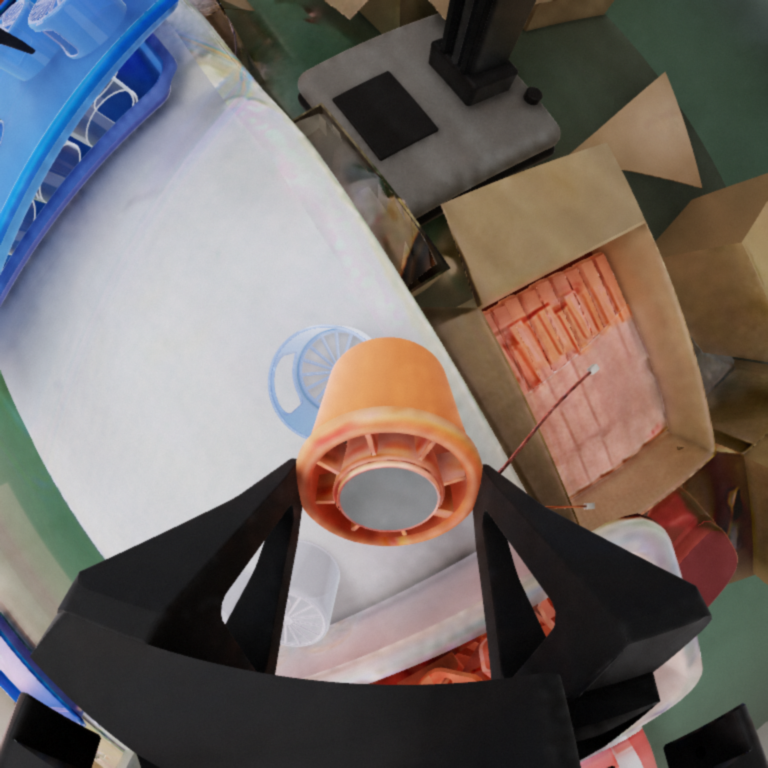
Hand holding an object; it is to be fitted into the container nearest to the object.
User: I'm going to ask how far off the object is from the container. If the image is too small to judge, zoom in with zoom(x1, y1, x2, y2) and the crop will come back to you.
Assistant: zoom(260, 190, 610, 540)
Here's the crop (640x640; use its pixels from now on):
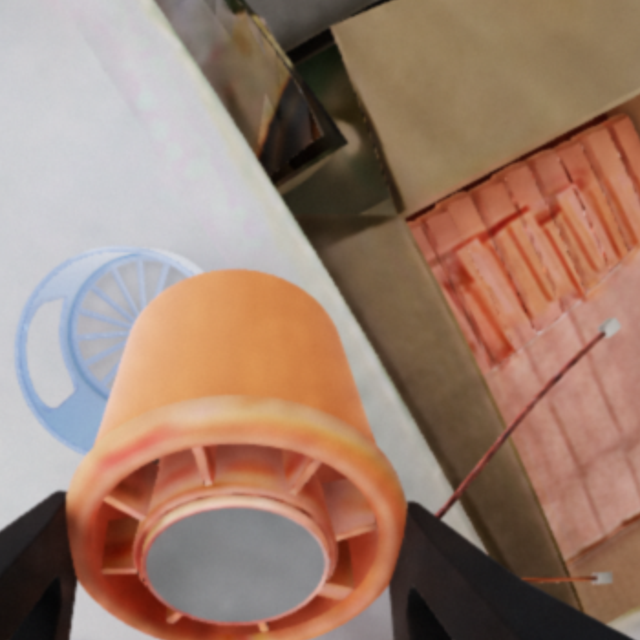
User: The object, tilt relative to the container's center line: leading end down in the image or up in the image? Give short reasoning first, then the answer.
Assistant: Leading end at (234, 367)
50 mm back along its center line: (235, 530)
If it were straight, that would be at (233, 423)
The difference has a component of 115.6 px down in the image
At about 5.84 px/mm, that's 115.6 / 5.84 = 19.8 mm
Its back end leans asin(19.8 / 50) = 23° that way, so its leading end points up in the image
So: up
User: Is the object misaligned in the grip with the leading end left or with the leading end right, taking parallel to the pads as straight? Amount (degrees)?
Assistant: 1° left
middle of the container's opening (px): (119, 357)
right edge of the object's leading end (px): (343, 367)
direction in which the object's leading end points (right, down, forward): [0.00, -0.53, 0.85]
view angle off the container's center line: 13°
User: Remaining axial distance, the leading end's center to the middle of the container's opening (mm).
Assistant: Can't tell exactly when looking along the axis: about 10 to 29 mm. A look from the side would help.
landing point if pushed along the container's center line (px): (234, 355)
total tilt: 23°
